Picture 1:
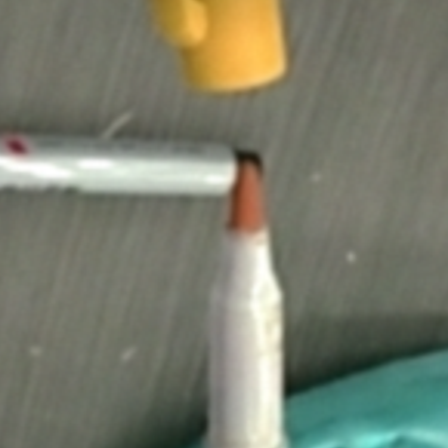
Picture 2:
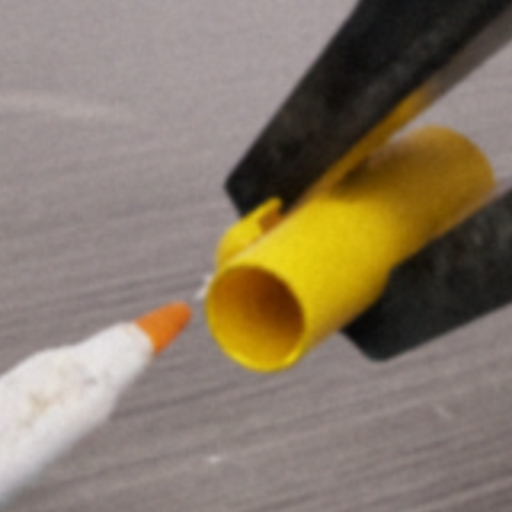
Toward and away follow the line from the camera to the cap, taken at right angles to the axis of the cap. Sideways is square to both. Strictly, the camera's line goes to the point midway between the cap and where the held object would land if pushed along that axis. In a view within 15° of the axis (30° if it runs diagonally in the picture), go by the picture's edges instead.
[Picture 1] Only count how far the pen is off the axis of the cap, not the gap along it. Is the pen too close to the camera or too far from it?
Too close

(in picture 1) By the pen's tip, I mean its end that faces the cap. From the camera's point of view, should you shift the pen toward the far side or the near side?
The far side

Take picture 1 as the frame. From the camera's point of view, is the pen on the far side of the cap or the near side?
The near side

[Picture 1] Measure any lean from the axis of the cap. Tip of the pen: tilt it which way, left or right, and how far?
8° to the left

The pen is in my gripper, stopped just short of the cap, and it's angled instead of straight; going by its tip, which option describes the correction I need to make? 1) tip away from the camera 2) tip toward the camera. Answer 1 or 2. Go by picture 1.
1
